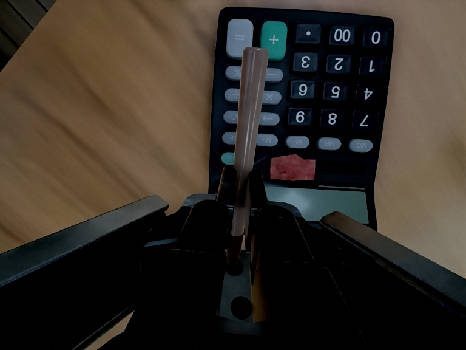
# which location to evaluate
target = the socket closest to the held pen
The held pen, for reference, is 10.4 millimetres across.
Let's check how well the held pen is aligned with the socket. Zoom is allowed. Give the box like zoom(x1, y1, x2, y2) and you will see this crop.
zoom(170, 200, 270, 300)
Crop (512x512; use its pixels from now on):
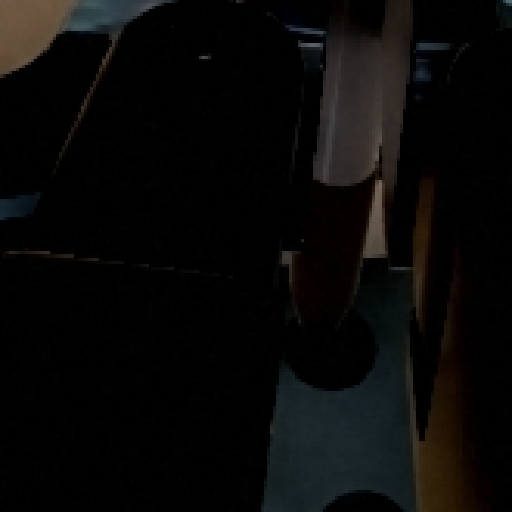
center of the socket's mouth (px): (329,345)
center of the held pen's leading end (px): (317,333)
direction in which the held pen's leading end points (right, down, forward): [-0.07, 0.85, 0.52]
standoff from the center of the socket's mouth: 2.1 mm
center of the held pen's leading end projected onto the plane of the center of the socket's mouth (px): (316,343)
